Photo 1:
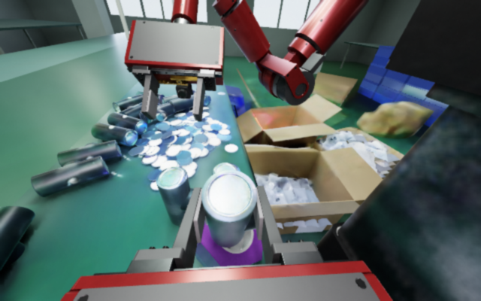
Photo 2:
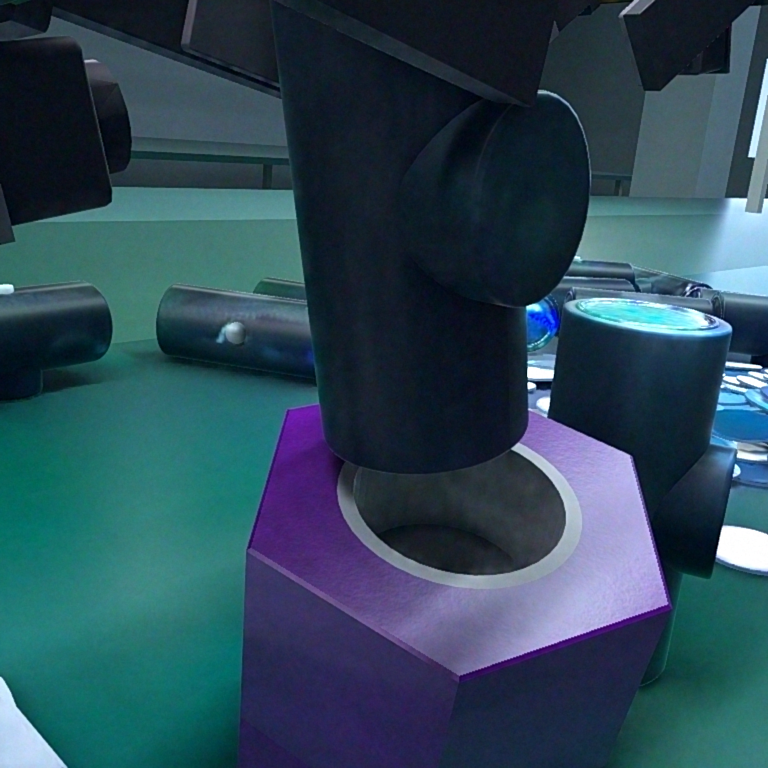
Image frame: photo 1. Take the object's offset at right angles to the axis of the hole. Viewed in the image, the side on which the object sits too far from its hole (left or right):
Left

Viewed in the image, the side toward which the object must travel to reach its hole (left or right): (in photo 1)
Right

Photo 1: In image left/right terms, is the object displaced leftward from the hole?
Yes

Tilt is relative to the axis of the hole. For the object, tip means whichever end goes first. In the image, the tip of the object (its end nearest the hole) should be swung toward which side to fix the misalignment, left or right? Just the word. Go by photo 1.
left

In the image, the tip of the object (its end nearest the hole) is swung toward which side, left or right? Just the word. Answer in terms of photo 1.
right

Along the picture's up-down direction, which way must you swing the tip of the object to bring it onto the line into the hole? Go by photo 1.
Downward

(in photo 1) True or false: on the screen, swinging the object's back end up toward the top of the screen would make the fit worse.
False
